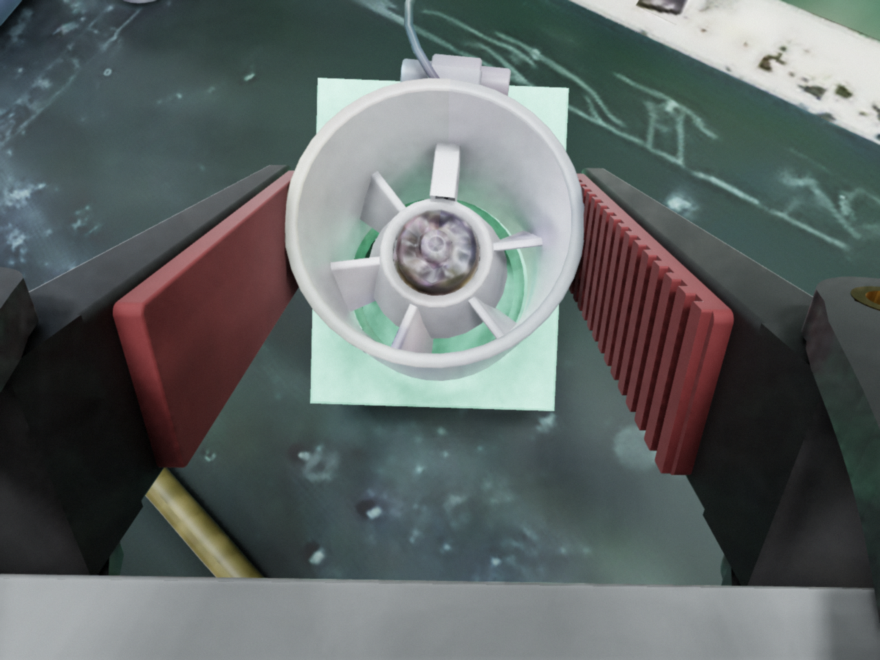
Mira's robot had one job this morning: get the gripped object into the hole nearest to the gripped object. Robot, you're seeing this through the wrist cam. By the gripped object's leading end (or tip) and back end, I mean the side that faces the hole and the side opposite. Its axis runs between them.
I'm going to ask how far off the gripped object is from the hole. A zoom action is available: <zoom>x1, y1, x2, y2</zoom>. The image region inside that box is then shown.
<zoom>280, 110, 570, 400</zoom>
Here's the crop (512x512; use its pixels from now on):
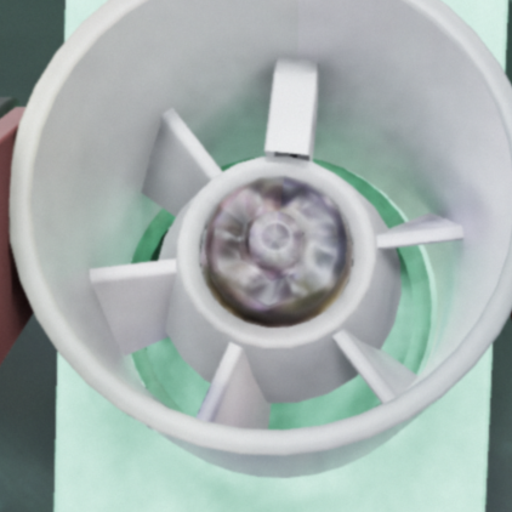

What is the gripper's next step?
Tilt the gripped object's back end 11.2° down in the image, pivoting on its leading end. Then push it straight in.

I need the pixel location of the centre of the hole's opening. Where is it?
(278, 309)

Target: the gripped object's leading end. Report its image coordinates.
(280, 306)

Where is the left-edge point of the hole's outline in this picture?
(123, 309)

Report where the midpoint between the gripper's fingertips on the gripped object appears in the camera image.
(275, 191)

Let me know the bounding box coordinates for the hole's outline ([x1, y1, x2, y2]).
[124, 153, 431, 462]

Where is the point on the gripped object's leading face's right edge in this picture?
(452, 305)

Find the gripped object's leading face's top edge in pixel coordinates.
(280, 142)

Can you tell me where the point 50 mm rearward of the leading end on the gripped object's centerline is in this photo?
(273, 204)

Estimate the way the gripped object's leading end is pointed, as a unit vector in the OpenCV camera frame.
[0.01, 0.14, 0.99]

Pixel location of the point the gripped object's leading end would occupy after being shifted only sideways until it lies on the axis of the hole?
(279, 304)

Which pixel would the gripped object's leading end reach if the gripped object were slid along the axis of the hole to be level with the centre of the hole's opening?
(278, 310)
